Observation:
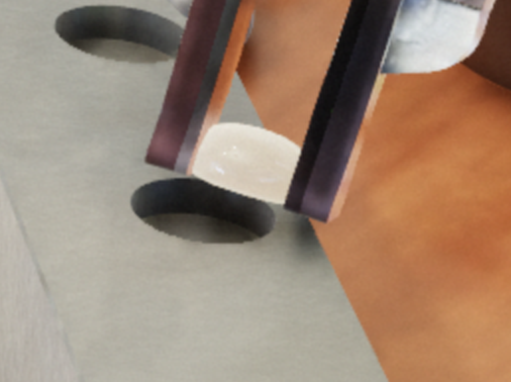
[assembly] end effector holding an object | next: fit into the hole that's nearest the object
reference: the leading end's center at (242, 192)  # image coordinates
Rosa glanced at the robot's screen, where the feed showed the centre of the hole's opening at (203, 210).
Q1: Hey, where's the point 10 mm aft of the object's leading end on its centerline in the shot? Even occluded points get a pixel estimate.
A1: (261, 129)
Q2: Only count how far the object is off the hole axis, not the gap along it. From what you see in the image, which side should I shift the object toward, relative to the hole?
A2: The left
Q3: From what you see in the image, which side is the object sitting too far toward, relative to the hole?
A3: The right
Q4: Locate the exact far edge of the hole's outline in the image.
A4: (208, 179)
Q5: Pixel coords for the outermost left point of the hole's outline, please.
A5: (130, 198)
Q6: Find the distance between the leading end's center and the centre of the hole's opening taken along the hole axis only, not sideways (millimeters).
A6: 5
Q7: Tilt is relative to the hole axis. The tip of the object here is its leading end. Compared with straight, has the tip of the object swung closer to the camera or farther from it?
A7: closer
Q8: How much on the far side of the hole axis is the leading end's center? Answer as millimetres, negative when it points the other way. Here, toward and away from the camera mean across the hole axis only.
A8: -3
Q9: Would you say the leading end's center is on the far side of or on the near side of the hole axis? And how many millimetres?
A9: 3 mm to the near side
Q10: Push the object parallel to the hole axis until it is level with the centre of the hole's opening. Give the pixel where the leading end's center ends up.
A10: (236, 223)
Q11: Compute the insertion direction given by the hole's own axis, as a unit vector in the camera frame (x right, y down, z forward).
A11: [-0.17, 0.90, 0.40]
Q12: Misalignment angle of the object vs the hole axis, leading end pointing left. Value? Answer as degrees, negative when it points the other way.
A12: 8
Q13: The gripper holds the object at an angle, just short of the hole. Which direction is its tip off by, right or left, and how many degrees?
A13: Left, 8 degrees
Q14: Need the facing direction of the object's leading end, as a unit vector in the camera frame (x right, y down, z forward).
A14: [-0.30, 0.95, 0.03]
